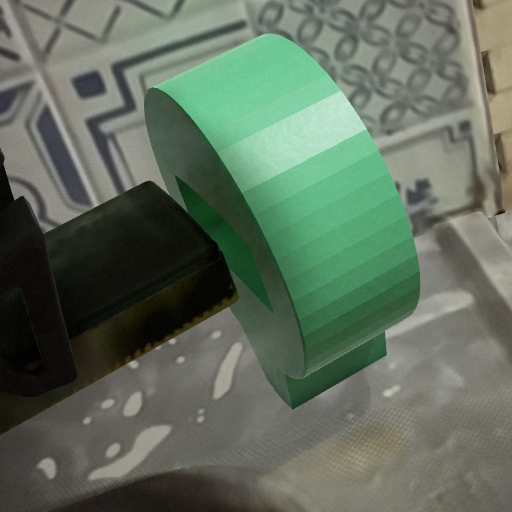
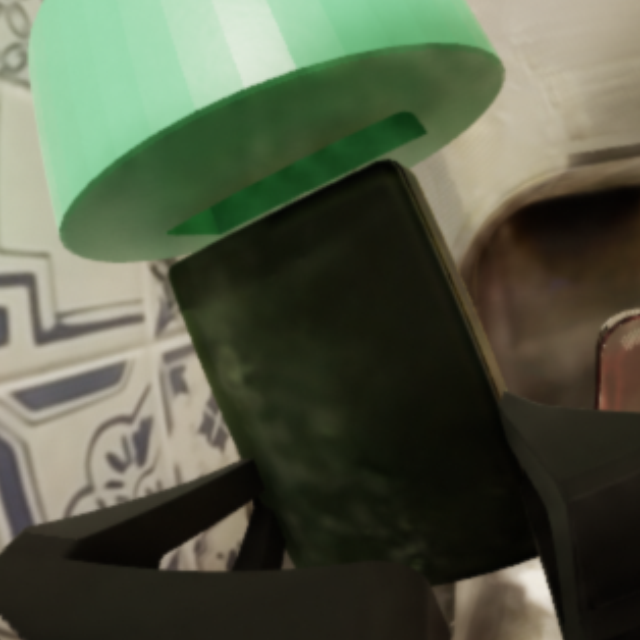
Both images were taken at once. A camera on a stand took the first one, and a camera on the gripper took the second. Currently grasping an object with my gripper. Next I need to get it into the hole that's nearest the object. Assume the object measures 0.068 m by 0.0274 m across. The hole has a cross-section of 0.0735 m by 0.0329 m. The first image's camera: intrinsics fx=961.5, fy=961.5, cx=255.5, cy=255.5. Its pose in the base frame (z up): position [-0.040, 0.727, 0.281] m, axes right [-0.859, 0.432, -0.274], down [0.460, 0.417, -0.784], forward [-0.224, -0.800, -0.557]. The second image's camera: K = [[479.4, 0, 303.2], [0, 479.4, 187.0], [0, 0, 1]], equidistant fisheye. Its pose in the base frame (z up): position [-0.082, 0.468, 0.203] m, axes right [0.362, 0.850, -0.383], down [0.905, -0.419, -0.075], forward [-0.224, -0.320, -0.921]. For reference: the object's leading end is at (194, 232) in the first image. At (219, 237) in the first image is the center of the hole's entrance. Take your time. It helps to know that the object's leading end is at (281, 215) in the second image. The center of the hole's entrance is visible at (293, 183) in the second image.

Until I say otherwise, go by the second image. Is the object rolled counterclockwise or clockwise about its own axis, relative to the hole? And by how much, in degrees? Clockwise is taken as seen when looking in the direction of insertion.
Clockwise, 0.2°

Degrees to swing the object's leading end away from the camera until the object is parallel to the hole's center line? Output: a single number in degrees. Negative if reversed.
-0.2

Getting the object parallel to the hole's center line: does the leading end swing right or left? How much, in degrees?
Right, 1.0°

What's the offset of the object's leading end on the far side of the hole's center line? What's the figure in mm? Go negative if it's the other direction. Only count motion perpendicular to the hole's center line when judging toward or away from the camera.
-2.4

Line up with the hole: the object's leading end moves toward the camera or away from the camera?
Away
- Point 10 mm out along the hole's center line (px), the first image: (196, 249)
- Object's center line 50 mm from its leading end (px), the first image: (76, 295)
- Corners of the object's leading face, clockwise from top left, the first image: (151, 173), (219, 238), (241, 297), (172, 226)
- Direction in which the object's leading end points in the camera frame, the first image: [0.85, -0.47, 0.24]
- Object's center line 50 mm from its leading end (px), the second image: (356, 395)
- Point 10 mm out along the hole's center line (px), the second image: (307, 217)
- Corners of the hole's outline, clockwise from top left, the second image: (154, 235), (406, 105), (427, 132), (219, 234)
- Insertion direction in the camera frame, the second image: [-0.36, -0.90, 0.22]
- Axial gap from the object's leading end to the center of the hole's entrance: 7.6 mm
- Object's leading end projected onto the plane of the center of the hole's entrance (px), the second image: (271, 189)
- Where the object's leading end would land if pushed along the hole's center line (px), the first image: (211, 223)

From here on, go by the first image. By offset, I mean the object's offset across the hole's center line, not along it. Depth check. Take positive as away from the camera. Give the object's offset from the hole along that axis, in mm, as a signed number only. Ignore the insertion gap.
+1.7

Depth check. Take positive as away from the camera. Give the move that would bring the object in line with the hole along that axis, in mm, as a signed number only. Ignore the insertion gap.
-1.7
